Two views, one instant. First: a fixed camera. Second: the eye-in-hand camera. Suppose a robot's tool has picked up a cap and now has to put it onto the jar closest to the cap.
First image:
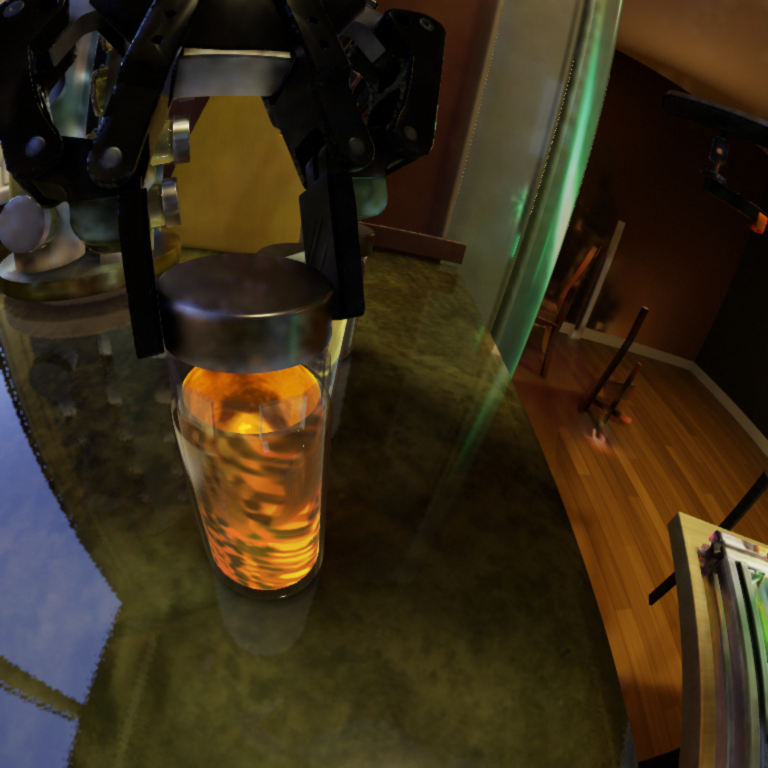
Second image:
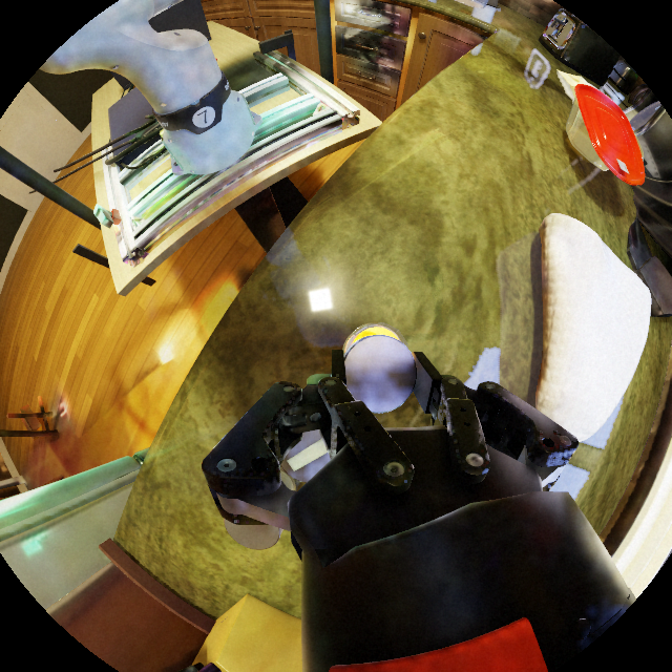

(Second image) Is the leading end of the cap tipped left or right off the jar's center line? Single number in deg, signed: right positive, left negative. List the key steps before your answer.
Leading end at [376, 372]
10 mm back along its center line: [378, 373]
If it were straight, that would be at [378, 372]
The difference has a component of 0.2 px right
At about 1.72 px/mm, that's 0.2 / 1.72 = 0.1 mm
Its tail end leans asin(0.1 / 10) = 1° that way, so its leading end points left
So: -1
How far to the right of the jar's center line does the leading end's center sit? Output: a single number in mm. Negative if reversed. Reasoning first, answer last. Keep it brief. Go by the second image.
Leading end at [376, 372], jar at [378, 354]
Gap along the axis ≈ 2.2 mm
Pushed straight on, it lands at [375, 372]
Its miss has a component of 3.0 px left
Scale that way ≈ 1.59 px/mm
Offset = 3.0 / 1.59 = 1.9 mm
So: -1.9
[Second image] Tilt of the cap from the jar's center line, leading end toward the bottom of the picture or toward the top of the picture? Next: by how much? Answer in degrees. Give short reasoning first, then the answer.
Leading end at [376, 372]
10 mm back along its center line: [378, 373]
If it were straight, that would be at [378, 372]
The difference has a component of 0.2 px toward the bottom of the picture
At about 1.73 px/mm, that's 0.2 / 1.73 = 0.1 mm
Its tail end leans asin(0.1 / 10) = 1° that way, so its leading end points toward the top of the picture
So: up, 1°
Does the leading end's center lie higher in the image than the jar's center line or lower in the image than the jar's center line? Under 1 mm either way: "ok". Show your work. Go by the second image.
Leading end at [376, 372], jar at [378, 354]
Gap along the axis ≈ 2.2 mm
Pushed straight on, it lands at [375, 372]
Its miss has a component of 18.3 px toward the bottom of the picture
Scale that way ≈ 1.61 px/mm
Offset = 18.3 / 1.61 = 11.4 mm
So: lower
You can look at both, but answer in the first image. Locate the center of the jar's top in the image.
[250, 355]
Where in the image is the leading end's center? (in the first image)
[245, 325]
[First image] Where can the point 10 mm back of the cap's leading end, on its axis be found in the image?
[246, 289]
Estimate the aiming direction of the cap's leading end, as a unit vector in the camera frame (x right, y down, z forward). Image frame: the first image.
[-0.18, 0.82, 0.54]
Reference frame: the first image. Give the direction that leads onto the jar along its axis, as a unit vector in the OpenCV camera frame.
[-0.20, 0.82, 0.54]
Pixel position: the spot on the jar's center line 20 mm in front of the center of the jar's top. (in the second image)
[383, 352]
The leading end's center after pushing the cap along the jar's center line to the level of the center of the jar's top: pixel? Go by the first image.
[245, 332]
